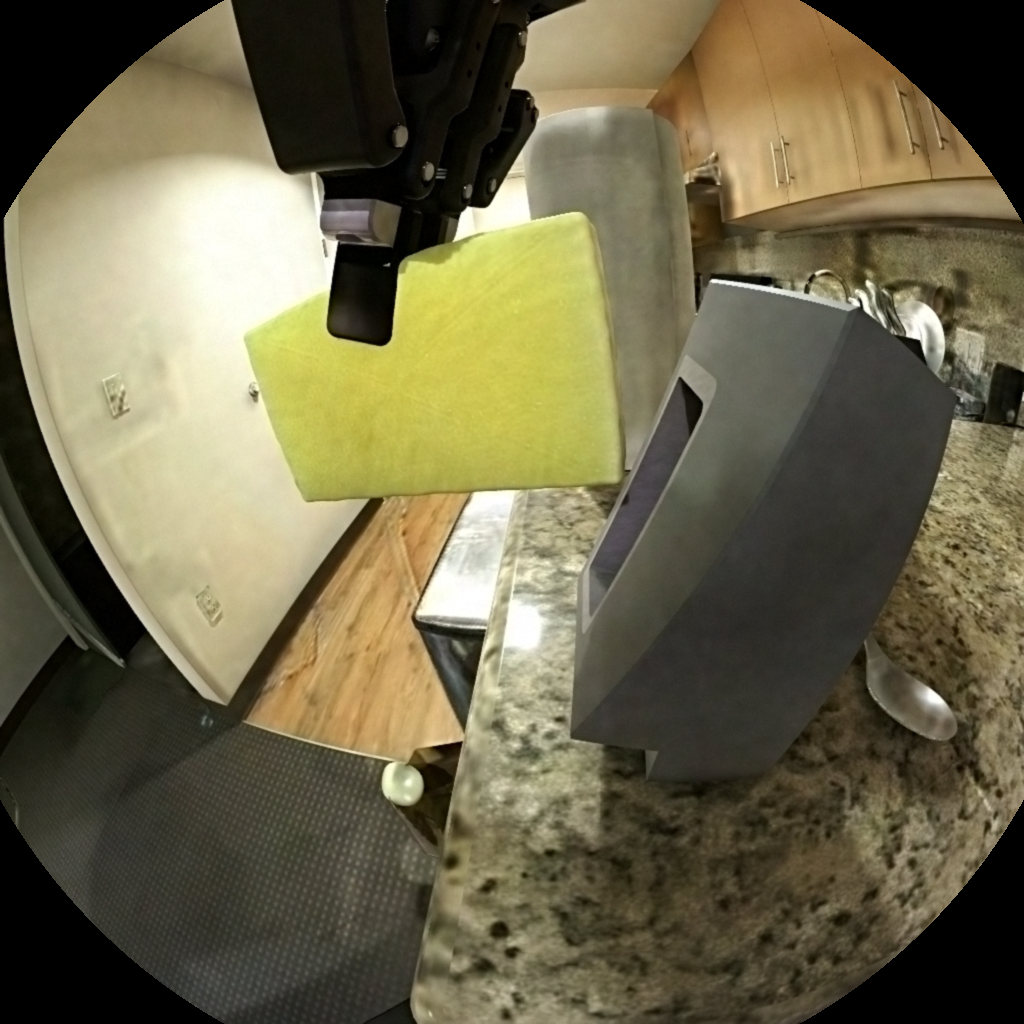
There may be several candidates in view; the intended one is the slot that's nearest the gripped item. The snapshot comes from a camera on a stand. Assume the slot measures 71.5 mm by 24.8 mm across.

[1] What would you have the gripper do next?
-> Swing the gripped item's back end 23° up in the image and 16° toward the camera, pivoting on its leading end. Shift the gripped item 38 mm down in the image and 3 mm away from the camera. Then guide it straight in.
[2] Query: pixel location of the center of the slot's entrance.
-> (635, 505)
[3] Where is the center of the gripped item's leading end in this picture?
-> (615, 348)
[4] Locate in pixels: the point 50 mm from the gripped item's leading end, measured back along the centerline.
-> (437, 373)
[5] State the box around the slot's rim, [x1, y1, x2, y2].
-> [589, 375, 705, 620]
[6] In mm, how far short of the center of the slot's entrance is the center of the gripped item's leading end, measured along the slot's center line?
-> 20 mm
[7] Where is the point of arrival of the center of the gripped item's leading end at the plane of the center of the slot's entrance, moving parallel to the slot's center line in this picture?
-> (684, 374)
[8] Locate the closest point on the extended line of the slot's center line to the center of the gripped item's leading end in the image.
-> (569, 484)
